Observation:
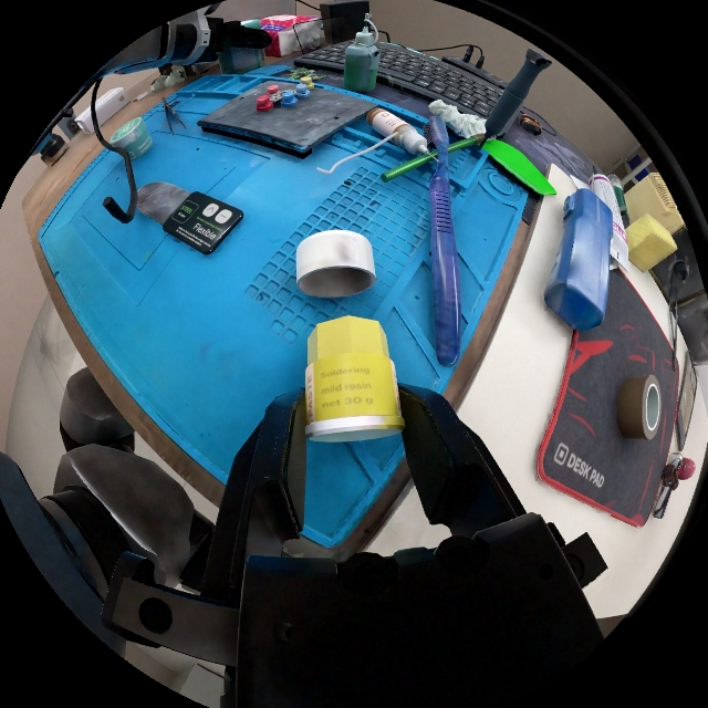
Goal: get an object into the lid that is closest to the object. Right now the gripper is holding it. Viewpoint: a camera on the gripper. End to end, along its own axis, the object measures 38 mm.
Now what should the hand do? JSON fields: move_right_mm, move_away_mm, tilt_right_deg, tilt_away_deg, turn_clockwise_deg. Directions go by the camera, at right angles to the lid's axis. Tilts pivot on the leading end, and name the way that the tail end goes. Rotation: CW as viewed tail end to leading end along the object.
{"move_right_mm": -2.6, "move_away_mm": 6.1, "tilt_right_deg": 0, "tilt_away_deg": 16, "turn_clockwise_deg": 0}
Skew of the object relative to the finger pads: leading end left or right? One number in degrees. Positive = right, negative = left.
-1
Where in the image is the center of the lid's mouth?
(336, 283)
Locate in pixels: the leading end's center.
(347, 336)
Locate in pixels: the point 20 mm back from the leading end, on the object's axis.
(351, 386)
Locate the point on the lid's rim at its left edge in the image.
(300, 287)
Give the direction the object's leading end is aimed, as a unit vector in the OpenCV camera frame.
[-0.09, -0.91, 0.41]
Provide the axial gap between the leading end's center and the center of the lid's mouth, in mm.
25.2
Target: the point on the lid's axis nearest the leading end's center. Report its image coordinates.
(340, 340)
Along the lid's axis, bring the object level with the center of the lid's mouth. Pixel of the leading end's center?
(342, 277)
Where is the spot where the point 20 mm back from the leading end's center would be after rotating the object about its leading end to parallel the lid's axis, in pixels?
(351, 388)
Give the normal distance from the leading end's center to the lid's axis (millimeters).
6.6
